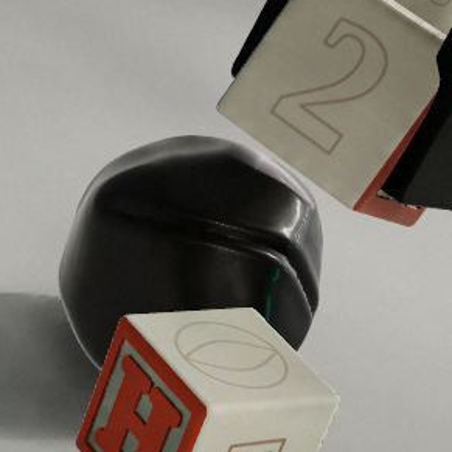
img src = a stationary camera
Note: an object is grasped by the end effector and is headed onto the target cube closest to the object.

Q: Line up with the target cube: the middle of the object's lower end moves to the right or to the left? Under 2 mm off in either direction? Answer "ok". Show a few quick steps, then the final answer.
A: Bottom at (313, 170), target cube at (231, 354)
Gap along the axis ≈ 39.5 mm
Pushed straight on, it lands at (238, 360)
Its miss has a component of 8.6 px to the right
Scale that way ≈ 5.67 px/mm
Offset = 8.6 / 5.67 = 1.5 mm
Answer: ok
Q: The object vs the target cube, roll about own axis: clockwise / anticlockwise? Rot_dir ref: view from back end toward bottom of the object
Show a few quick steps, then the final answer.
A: Across its bottom, its midline runs from (244, 120) to (383, 222)
Matched to the target cube, that would run from (260, 127) to (368, 215)
So it's rolled about 20° anticlockwise
Answer: Anticlockwise
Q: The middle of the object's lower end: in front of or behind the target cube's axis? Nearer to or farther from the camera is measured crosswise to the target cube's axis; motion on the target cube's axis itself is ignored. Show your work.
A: Bottom at (313, 170), target cube at (231, 354)
Gap along the axis ≈ 39.5 mm
Pushed straight on, it lands at (238, 360)
Its miss has a component of 3.3 px toward the viewer
Scale that way ≈ 2.7 px/mm
Offset = 3.3 / 2.7 = 1.2 mm
Answer: In front
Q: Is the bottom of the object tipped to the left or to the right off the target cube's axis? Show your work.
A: Bottom at (313, 170)
30 mm back along its center line: (417, 21)
If it were straight, that would be at (375, 12)
The difference has a component of 43.5 px to the right
At about 6.19 px/mm, that's 43.5 / 6.19 = 7.0 mm
Its back end leans asin(7.0 / 30) = 13° that way, so its bottom points to the left
Answer: Left
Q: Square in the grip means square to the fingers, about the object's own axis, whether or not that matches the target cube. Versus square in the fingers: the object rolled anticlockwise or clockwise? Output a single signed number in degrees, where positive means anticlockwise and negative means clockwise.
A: 11
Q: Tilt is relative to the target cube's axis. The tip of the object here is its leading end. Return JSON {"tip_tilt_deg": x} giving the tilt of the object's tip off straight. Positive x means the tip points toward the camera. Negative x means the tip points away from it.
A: {"tip_tilt_deg": 17}
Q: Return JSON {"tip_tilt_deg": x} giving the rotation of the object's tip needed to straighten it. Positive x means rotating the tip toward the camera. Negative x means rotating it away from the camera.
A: {"tip_tilt_deg": -17}
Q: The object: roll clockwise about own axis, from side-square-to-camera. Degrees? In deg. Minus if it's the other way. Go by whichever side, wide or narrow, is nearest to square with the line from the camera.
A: 21
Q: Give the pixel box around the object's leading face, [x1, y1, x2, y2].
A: [210, 108, 412, 230]
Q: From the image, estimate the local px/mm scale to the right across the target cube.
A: 5.7
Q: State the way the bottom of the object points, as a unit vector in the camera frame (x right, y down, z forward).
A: [-0.52, 0.81, 0.26]
